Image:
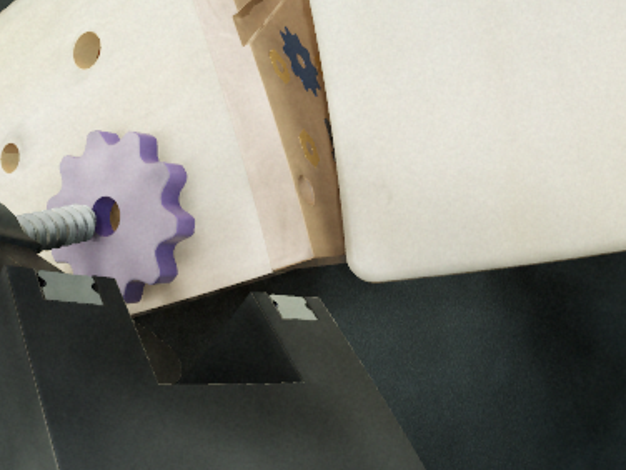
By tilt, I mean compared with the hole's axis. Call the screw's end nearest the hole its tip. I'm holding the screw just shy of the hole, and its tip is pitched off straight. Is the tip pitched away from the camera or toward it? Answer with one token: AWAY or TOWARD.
AWAY
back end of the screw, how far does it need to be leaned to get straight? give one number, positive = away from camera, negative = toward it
+3°
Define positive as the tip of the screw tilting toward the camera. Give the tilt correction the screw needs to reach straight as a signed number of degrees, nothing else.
3
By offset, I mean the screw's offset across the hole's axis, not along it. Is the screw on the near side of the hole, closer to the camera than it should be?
No
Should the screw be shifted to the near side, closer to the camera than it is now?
Yes
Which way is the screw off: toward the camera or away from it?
Away from the camera, 7.2 mm.
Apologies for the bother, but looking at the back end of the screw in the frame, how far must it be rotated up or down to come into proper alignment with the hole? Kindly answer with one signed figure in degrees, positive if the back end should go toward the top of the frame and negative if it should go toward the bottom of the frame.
+9°
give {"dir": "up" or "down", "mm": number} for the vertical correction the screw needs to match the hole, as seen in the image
{"dir": "up", "mm": 2.0}
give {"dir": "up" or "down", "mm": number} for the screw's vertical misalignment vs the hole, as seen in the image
{"dir": "down", "mm": 2.0}
